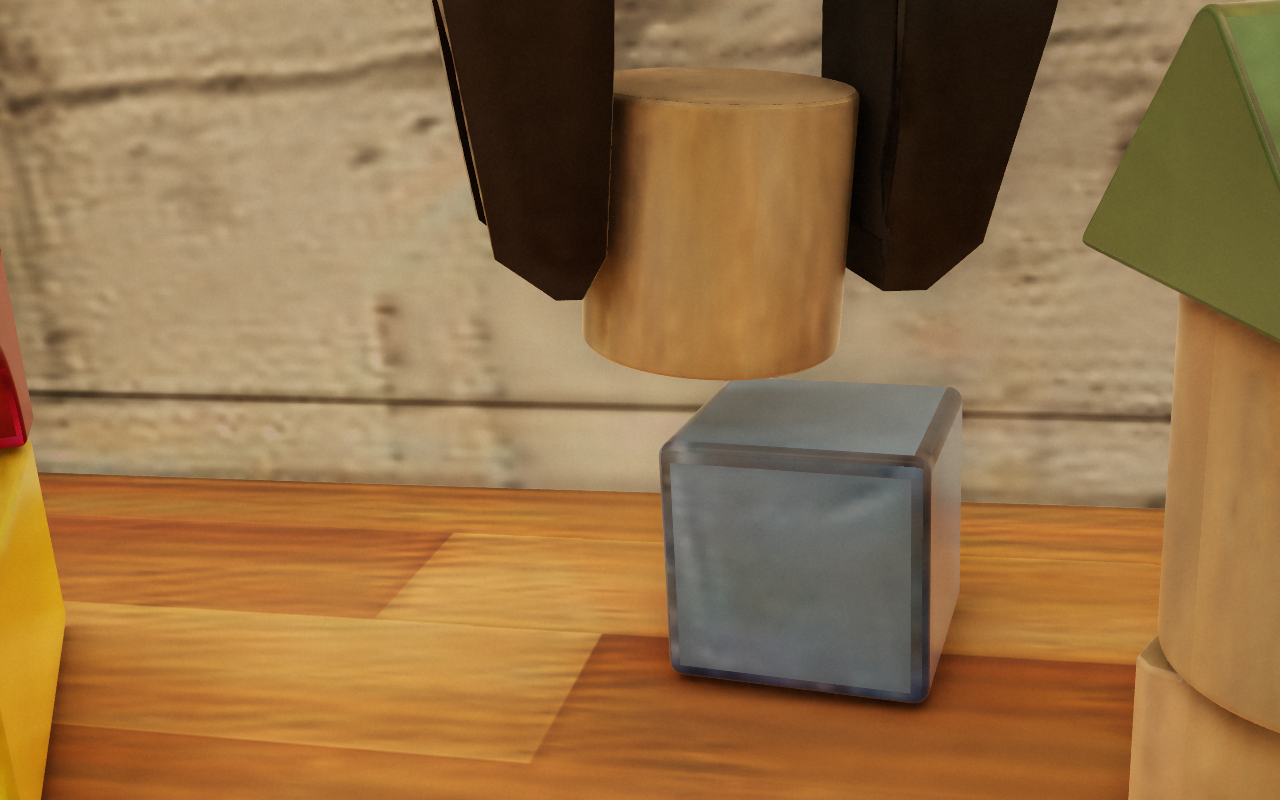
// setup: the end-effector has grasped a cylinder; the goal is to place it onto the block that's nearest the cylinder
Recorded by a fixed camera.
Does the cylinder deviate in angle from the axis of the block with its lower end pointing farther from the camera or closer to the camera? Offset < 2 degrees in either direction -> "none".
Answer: farther

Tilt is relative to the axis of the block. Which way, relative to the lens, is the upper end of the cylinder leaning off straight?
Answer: Toward the lens

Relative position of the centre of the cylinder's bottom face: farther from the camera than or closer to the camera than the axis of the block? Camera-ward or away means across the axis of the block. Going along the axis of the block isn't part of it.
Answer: closer

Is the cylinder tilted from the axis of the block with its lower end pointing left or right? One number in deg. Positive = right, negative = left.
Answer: -5

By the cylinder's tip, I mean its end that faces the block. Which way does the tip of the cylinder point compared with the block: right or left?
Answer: Left
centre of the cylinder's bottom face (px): [709, 338]
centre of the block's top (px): [817, 412]
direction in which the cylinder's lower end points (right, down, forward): [-0.03, 0.93, 0.36]
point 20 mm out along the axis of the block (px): [814, 244]

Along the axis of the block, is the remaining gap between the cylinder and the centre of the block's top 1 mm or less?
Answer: no
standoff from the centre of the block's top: 9.9 mm
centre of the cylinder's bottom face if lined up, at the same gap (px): [815, 331]
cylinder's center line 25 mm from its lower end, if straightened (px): [700, 117]
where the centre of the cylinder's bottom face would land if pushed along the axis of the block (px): [713, 420]
